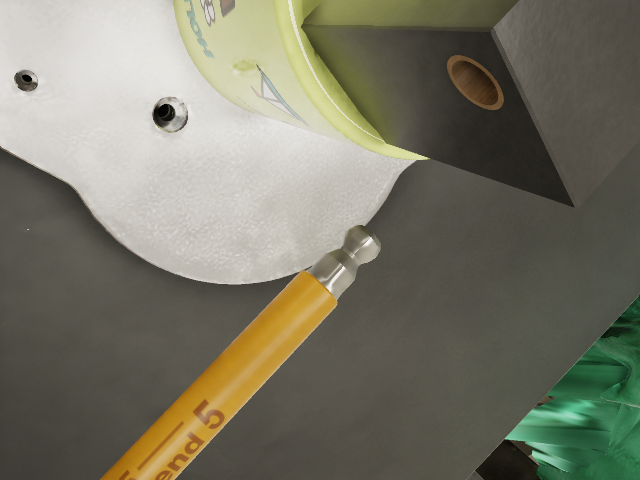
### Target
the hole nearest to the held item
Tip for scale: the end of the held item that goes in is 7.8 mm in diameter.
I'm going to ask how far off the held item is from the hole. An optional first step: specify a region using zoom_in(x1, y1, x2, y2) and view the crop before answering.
zoom_in(220, 0, 610, 390)
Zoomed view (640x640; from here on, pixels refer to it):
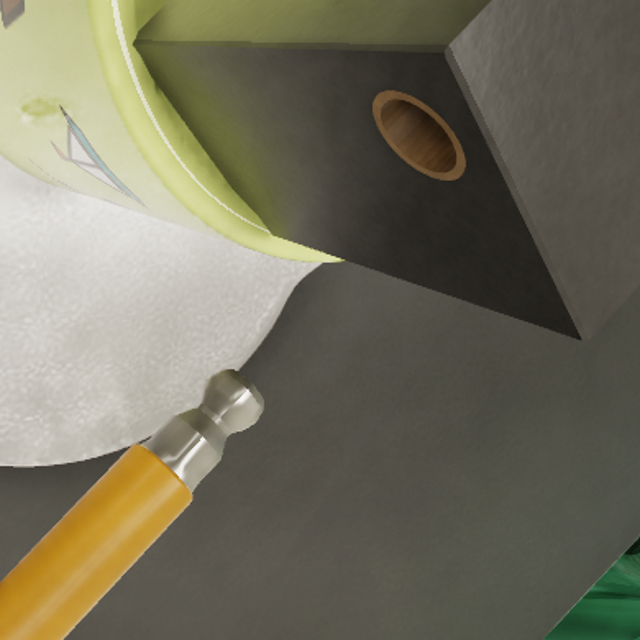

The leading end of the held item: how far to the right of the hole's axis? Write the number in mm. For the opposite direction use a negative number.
4.1

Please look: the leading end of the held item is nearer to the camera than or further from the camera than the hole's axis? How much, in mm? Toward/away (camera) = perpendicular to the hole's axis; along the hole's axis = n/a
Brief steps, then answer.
Leading end at (246, 384), hole at (417, 136)
Gap along the axis ≈ 25.5 mm
Pushed straight in, it lands at (419, 199)
Its miss has a component of 44.7 px further from the camera
Scale that way ≈ 4.88 px/mm
Offset = 44.7 / 4.88 = 9.2 mm
Answer: further, 9.2 mm

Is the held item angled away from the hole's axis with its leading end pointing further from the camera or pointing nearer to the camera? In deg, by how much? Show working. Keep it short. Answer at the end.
If it were straight, the held item would be seen about 81° from end-on
It's seen about 76° from end-on
Its rear end leans 81 - 76 = 5° nearer to the camera, so its leading end points further from the camera
Answer: further, 5°
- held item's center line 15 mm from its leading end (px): (139, 497)
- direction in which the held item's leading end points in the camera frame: [0.68, -0.71, 0.17]
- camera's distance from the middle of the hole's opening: 8.6 cm
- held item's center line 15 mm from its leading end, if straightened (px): (139, 498)
